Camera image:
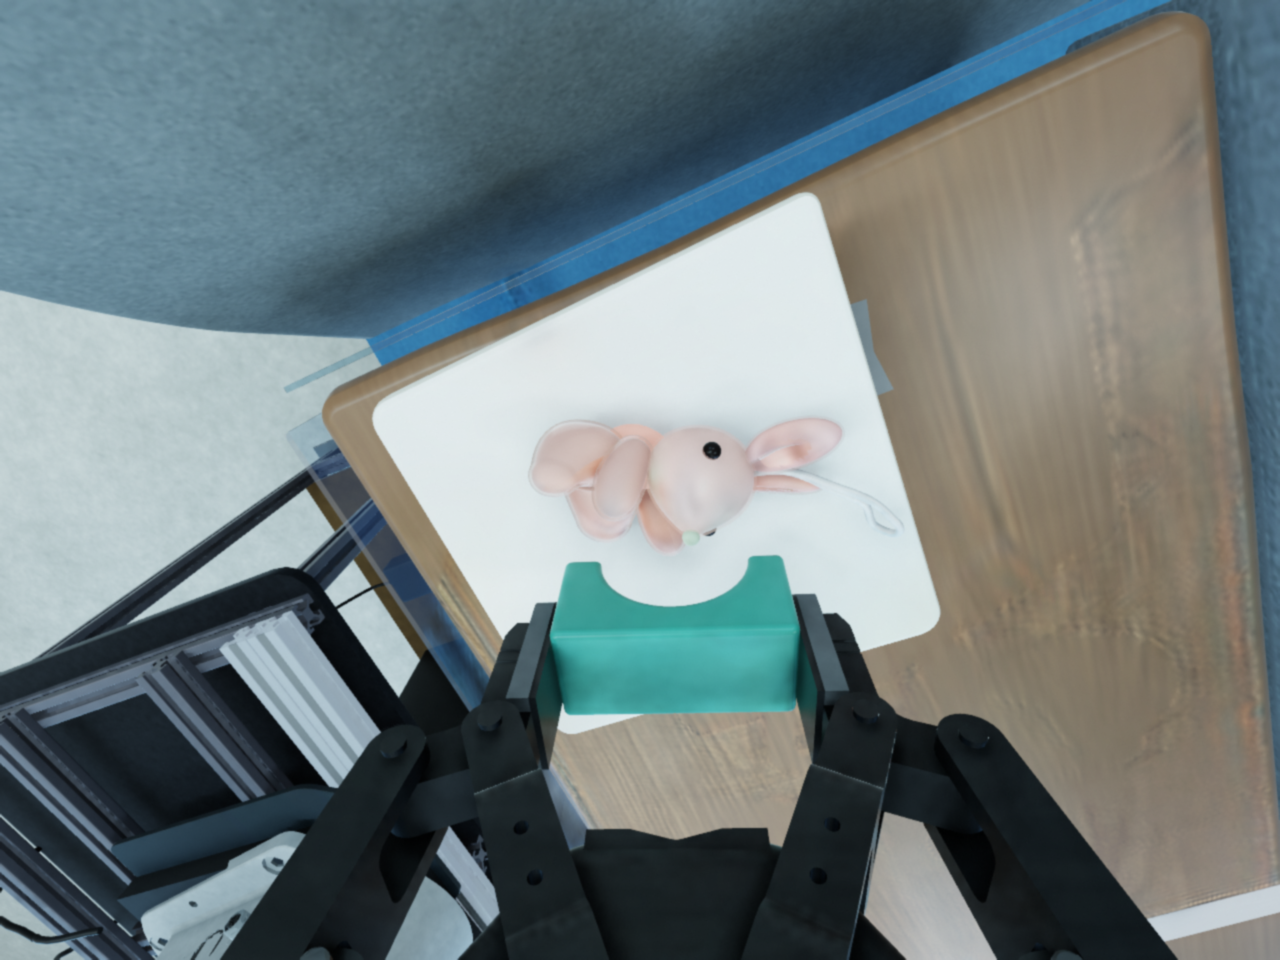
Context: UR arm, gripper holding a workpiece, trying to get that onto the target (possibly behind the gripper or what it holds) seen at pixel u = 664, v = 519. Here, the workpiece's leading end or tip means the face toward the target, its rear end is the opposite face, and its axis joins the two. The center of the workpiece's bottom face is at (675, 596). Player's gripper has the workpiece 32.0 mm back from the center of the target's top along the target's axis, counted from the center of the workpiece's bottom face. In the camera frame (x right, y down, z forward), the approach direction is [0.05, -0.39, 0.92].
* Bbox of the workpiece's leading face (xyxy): [565, 552, 782, 636]
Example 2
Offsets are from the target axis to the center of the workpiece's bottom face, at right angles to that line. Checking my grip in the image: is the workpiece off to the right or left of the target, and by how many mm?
Right, 4 mm
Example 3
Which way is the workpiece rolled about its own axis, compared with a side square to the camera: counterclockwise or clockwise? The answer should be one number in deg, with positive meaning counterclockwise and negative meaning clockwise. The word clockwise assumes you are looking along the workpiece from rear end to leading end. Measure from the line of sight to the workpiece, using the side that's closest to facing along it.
2
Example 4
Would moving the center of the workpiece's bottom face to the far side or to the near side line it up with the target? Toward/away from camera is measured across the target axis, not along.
Near side
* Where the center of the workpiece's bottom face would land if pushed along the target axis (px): (675, 542)
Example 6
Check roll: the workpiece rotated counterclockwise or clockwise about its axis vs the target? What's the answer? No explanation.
Clockwise
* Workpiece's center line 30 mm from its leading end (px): (675, 676)
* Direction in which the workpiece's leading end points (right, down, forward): [0.04, -0.50, 0.87]
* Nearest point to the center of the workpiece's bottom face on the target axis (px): (662, 570)
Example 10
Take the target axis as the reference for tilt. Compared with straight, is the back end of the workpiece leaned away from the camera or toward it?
Away from the camera
